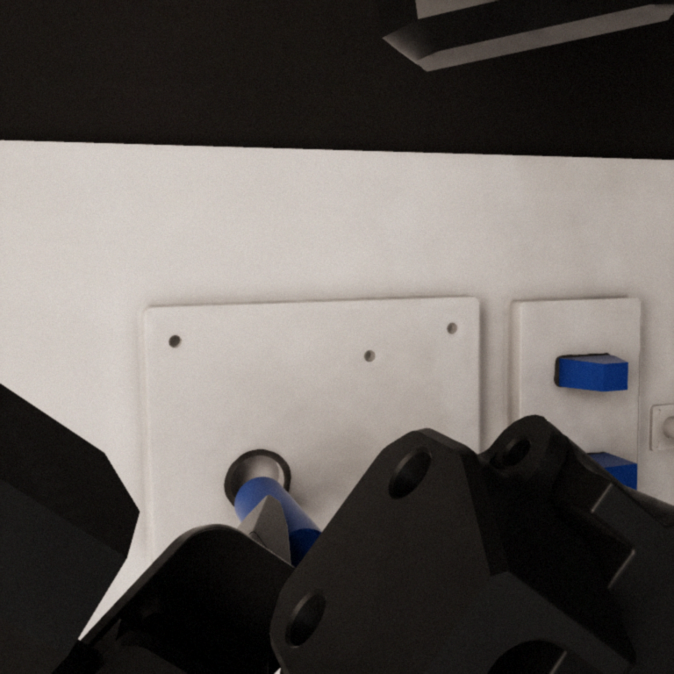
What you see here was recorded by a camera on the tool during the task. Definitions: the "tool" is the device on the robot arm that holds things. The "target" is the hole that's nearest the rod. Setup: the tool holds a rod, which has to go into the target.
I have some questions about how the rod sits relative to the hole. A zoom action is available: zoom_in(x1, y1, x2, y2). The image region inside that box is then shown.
zoom_in(190, 420, 380, 610)
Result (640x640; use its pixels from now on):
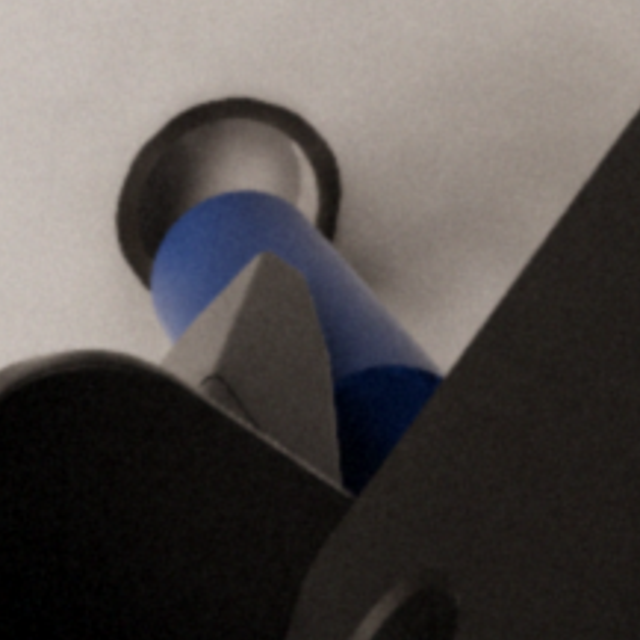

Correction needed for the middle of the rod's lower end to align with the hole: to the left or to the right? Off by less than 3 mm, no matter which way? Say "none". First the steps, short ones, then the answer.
Leading end at (238, 276), hole at (229, 210)
Gap along the axis ≈ 6.7 mm
Pushed straight in, it lands at (222, 255)
Its miss has a component of 7.9 px to the left
Scale that way ≈ 10.67 px/mm
Offset = 7.9 / 10.67 = 0.7 mm
So: none

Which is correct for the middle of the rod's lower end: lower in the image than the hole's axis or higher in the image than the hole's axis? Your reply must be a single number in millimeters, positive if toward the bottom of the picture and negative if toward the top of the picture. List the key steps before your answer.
Leading end at (238, 276), hole at (229, 210)
Gap along the axis ≈ 6.7 mm
Pushed straight in, it lands at (222, 255)
Its miss has a component of 44.4 px toward the bottom of the picture
Scale that way ≈ 10.6 px/mm
Offset = 44.4 / 10.6 = 4.2 mm
So: 4.2

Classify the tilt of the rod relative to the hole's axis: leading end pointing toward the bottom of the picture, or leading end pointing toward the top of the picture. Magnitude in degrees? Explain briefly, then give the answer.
Leading end at (238, 276)
30 mm back along its center line: (319, 388)
If it were straight, that would be at (320, 388)
The difference has a component of 0.7 px toward the top of the picture
At about 12.31 px/mm, that's 0.7 / 12.31 = 0.1 mm
Its back end leans asin(0.1 / 30) = 0° that way
So: 0°
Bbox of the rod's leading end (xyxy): [149, 189, 324, 364]
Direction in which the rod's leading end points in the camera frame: [-0.31, -0.09, 0.95]
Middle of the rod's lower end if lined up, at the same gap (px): (245, 230)
